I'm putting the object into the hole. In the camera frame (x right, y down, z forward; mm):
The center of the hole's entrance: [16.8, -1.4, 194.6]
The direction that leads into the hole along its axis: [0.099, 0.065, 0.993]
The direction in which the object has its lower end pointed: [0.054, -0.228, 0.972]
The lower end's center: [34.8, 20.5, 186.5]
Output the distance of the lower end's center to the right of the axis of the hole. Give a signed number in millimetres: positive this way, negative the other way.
18.6
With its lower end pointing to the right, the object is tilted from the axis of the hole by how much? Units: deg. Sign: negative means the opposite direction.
-2
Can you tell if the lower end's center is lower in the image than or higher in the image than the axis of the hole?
Lower
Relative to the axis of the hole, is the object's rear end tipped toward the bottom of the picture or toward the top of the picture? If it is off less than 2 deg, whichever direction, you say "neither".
Down
